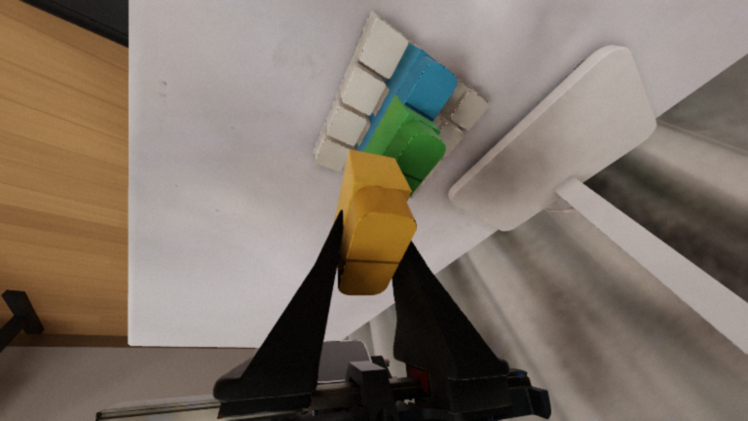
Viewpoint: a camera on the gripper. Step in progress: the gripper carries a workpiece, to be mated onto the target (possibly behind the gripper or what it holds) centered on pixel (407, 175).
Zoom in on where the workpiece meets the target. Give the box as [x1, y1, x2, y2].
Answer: [230, 10, 510, 290]
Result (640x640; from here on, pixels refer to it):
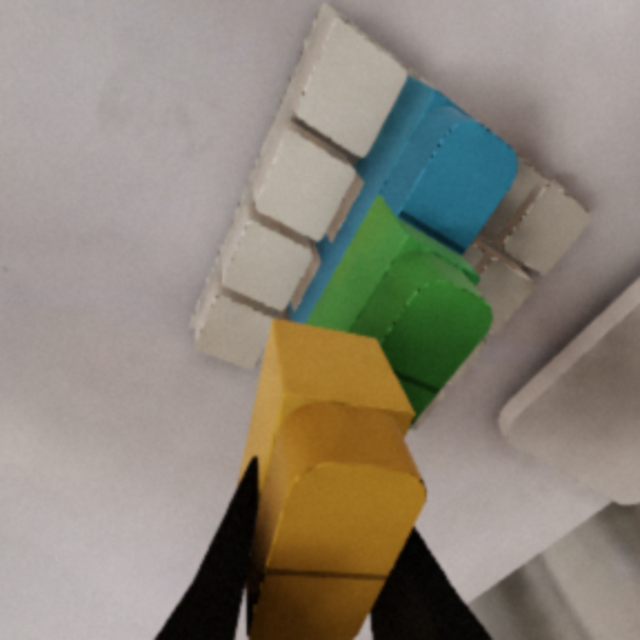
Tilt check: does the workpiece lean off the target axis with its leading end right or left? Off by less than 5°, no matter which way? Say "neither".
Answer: neither
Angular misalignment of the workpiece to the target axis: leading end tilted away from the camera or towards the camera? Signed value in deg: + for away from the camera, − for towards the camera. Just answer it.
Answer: +6
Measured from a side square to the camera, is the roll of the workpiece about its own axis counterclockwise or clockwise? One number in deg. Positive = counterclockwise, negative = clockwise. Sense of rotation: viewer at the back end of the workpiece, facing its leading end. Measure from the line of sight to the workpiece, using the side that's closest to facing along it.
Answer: -22
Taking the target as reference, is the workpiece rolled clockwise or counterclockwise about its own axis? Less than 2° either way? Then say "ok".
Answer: counterclockwise
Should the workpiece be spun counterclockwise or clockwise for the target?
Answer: Clockwise
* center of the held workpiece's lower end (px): (300, 422)
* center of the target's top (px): (405, 377)
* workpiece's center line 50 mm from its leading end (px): (323, 548)
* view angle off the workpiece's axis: 35°
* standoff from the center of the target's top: 0.0035 m
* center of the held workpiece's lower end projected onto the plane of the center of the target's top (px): (298, 415)
